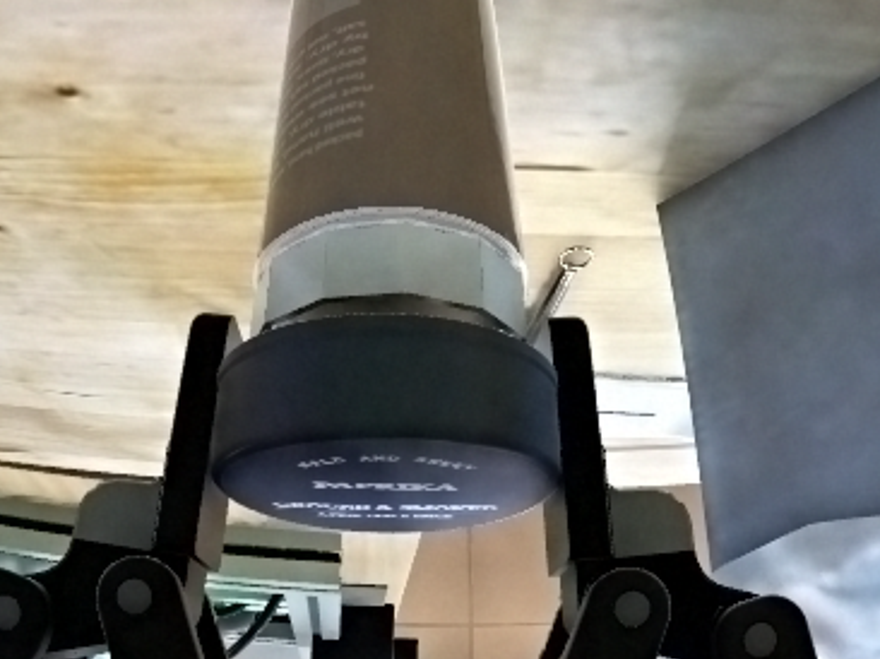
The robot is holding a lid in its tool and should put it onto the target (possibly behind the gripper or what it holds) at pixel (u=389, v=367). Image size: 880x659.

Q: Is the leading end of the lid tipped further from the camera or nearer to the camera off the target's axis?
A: nearer

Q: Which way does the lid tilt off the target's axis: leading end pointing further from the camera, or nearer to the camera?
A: nearer

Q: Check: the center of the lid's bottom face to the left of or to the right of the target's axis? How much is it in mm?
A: 0.2 mm left

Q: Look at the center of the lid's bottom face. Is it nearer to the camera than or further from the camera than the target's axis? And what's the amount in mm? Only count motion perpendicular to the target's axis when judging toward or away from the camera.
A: 4.7 mm nearer

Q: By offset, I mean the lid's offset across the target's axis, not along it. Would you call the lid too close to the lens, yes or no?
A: Yes

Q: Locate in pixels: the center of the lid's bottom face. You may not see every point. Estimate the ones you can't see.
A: (387,393)

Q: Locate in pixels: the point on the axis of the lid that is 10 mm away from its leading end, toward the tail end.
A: (386,454)

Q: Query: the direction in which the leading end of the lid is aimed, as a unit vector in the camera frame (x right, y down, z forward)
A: [0.02, -0.81, 0.59]

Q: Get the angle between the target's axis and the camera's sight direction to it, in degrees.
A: 63

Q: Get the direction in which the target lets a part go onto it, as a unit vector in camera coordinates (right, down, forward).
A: [0.02, -0.78, 0.62]

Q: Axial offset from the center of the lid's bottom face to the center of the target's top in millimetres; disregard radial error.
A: 6.8 mm

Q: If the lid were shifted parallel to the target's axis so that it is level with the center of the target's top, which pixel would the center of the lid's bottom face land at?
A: (388,354)
